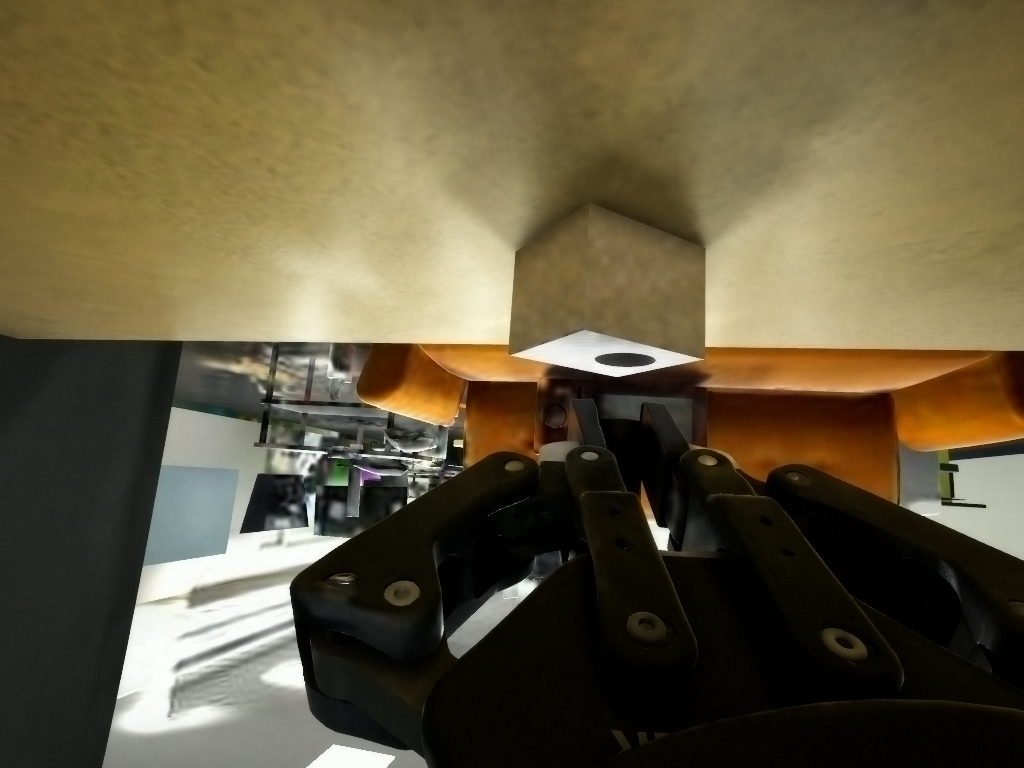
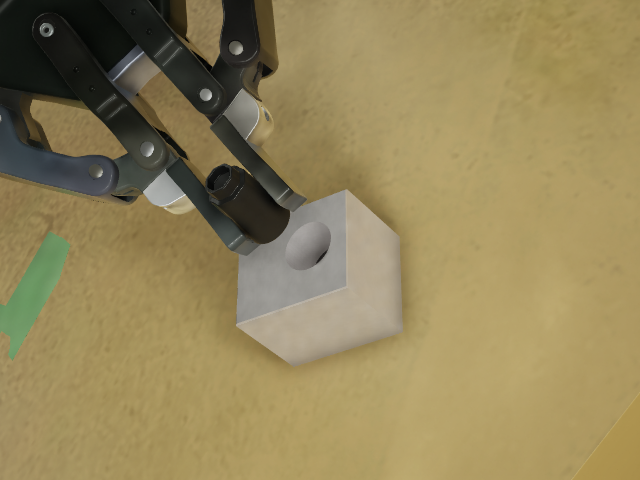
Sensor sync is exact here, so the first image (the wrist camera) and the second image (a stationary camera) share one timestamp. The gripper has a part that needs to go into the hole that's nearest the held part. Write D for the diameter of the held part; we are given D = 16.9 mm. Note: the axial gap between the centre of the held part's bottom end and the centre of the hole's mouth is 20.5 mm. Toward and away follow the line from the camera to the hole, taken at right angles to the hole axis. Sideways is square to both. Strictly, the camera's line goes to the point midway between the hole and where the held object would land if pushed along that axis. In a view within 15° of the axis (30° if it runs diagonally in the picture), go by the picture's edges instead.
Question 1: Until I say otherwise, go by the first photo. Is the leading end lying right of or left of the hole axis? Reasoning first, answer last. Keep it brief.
Leading end at [615, 422], hole at [624, 360]
Gap along the axis ≈ 20.5 mm
Pushed straight in, it lands at [617, 360]
Its miss has a component of 6.8 px left
Scale that way ≈ 3.15 px/mm
Offset = 6.8 / 3.15 = 2.2 mm
=> left
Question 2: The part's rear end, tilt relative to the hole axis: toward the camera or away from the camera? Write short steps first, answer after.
If it were straight, the part would be seen about 83° from end-on
It's seen about 80° from end-on
Its rear end leans 83 - 80 = 3° toward the camera, so its leading end points away from the camera
=> toward
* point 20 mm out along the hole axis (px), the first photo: [622, 421]
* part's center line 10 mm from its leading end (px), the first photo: [615, 454]
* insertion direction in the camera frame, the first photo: [0.07, -0.98, 0.18]
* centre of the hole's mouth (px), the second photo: [307, 245]
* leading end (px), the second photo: [270, 223]
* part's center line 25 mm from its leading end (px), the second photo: [225, 184]
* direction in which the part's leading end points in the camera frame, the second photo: [0.56, 0.50, 0.66]
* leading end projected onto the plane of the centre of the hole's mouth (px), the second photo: [303, 250]
